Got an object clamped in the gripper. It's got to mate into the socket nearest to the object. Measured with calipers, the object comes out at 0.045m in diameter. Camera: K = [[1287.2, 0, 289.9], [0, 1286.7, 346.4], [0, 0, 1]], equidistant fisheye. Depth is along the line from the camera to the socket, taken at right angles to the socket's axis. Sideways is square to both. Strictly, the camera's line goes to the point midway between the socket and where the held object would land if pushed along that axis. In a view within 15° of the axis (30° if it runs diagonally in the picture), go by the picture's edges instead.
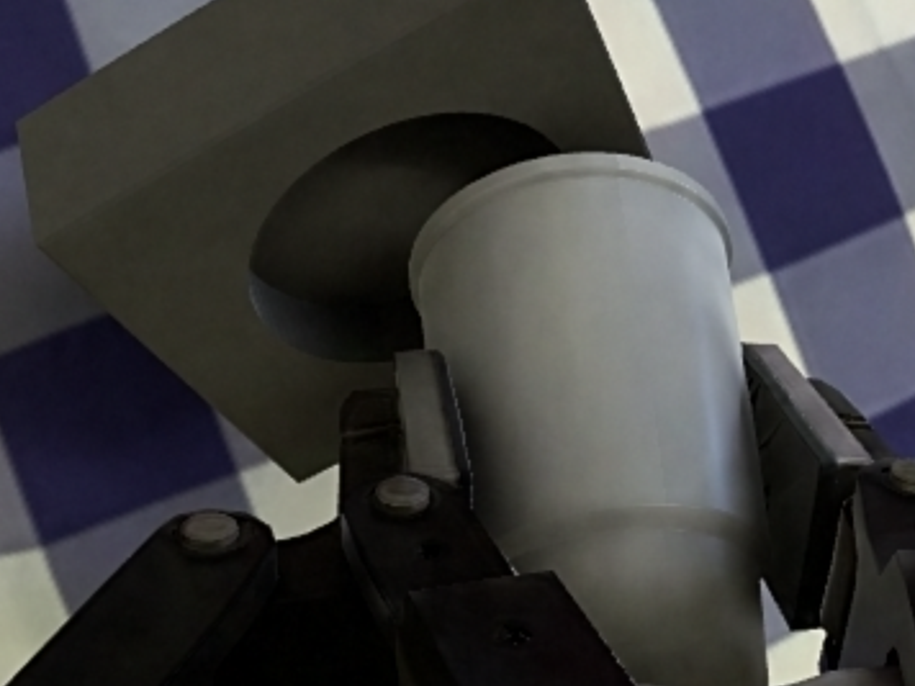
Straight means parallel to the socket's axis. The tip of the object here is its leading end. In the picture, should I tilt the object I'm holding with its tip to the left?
Yes

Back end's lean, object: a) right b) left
b

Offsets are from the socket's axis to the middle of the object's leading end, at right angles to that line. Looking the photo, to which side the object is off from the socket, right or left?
Right
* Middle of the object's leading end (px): [570, 262]
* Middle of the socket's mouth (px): [417, 248]
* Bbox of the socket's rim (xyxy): [248, 112, 577, 363]
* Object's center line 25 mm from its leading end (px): [592, 416]
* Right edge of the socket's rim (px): [572, 171]
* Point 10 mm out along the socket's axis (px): [440, 299]
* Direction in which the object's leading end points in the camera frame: [0.01, -0.82, 0.57]
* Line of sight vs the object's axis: 52.2 degrees
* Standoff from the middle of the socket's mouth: 8.8 mm
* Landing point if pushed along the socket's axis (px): [547, 219]
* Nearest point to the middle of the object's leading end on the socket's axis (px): [437, 293]
